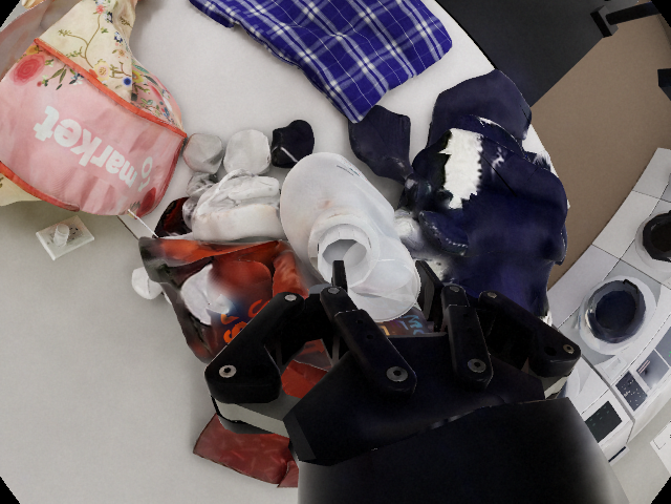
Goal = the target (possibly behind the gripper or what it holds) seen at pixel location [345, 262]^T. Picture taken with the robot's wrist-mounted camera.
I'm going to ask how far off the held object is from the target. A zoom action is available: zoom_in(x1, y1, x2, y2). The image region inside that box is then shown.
zoom_in(290, 150, 460, 320)
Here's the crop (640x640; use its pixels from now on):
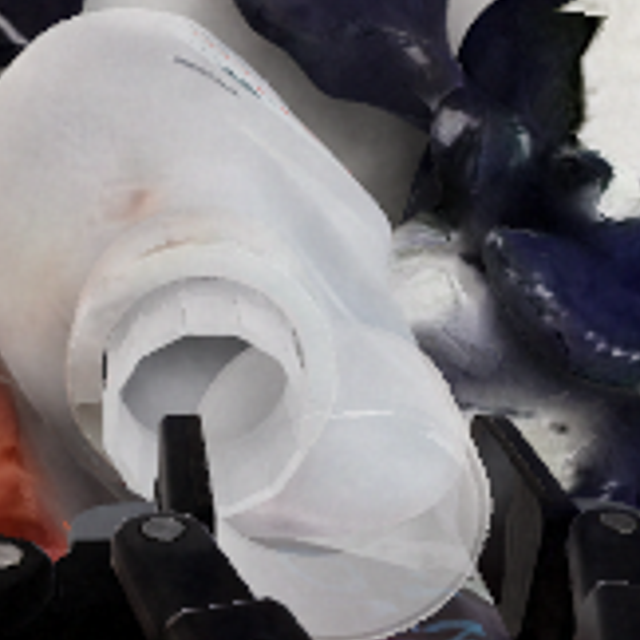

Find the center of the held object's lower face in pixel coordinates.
(325, 448)

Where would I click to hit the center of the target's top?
(208, 424)

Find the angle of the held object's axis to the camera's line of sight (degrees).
31 deg

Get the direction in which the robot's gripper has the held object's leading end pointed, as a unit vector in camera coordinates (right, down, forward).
[-0.02, -0.45, 0.89]

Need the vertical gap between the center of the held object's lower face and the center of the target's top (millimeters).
22.0 mm

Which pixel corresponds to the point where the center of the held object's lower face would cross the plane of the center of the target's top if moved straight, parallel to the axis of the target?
(309, 399)

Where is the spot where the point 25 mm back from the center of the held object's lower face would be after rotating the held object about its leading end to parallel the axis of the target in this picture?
(349, 518)

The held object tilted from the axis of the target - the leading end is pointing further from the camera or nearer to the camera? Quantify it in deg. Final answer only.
Nearer, 6 deg

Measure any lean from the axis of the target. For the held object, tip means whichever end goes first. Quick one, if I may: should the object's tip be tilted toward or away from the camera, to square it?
Away

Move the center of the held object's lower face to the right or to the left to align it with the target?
Left

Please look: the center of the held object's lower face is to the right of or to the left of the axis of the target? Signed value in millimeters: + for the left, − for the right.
-19.3
